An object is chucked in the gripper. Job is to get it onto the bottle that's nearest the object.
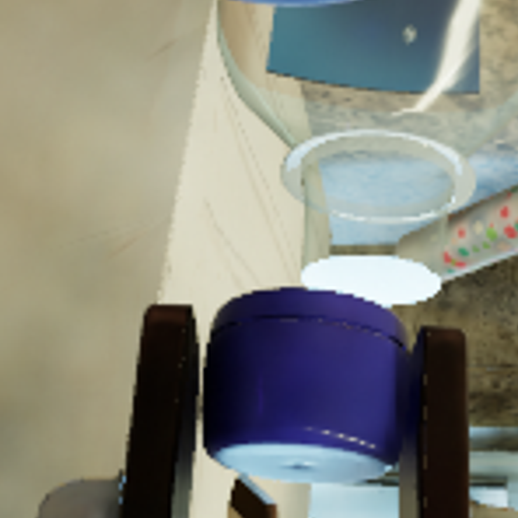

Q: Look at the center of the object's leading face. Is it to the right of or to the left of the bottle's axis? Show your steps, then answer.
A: Leading end at [310, 325], bottle at [371, 282]
Gap along the axis ≈ 9.7 mm
Pushed straight on, it lands at [315, 266]
Its miss has a component of 57.0 px to the left
Scale that way ≈ 6.24 px/mm
Offset = 57.0 / 6.24 = 9.1 mm
Answer: left
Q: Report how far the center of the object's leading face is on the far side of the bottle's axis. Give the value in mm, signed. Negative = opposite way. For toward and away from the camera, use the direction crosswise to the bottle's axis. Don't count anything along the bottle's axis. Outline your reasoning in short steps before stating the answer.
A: Leading end at [310, 325], bottle at [371, 282]
Gap along the axis ≈ 9.7 mm
Pushed straight on, it lands at [315, 266]
Its miss has a component of 11.5 px nearer to the camera
Scale that way ≈ 2.23 px/mm
Offset = 11.5 / 2.23 = 5.2 mm
Answer: -5.2
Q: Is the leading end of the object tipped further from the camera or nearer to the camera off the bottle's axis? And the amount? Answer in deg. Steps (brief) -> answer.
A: If it were straight, the object would be seen about 72° from end-on
It's seen about 68° from end-on
Its tail end leans 72 - 68 = 4° nearer to the camera, so its leading end points further from the camera
Answer: 4 degrees further
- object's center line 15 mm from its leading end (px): [303, 418]
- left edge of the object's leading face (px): [213, 318]
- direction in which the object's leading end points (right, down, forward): [0.05, -0.93, 0.37]
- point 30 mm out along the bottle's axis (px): [360, 464]
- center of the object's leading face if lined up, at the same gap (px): [367, 339]
